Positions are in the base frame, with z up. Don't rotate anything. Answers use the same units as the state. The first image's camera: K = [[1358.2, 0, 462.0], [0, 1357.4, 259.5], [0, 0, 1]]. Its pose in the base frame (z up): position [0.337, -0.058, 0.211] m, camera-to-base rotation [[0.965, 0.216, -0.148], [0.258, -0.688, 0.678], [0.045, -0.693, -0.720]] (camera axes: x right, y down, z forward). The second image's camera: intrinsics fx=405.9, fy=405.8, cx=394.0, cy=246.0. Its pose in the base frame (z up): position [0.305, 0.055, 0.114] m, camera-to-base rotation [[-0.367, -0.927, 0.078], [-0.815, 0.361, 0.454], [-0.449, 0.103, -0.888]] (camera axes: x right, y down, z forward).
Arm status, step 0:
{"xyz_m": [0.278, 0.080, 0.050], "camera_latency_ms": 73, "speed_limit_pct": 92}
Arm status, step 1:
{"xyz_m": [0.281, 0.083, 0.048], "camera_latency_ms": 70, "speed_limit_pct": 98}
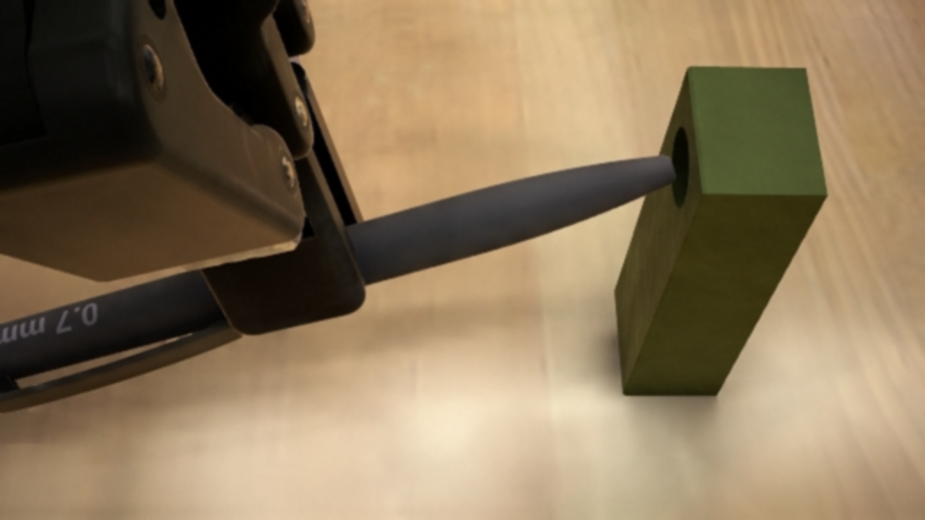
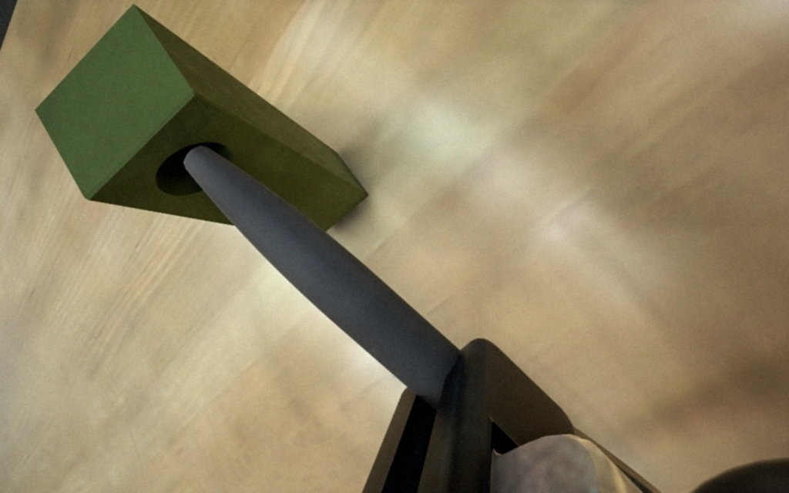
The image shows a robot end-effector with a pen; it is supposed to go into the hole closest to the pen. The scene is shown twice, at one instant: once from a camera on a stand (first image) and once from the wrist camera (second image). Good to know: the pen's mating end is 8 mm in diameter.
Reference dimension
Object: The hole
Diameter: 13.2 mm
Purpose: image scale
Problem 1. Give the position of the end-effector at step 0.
[0.278, 0.080, 0.050]
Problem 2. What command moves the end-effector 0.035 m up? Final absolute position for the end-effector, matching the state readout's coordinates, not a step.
[0.281, 0.083, 0.083]
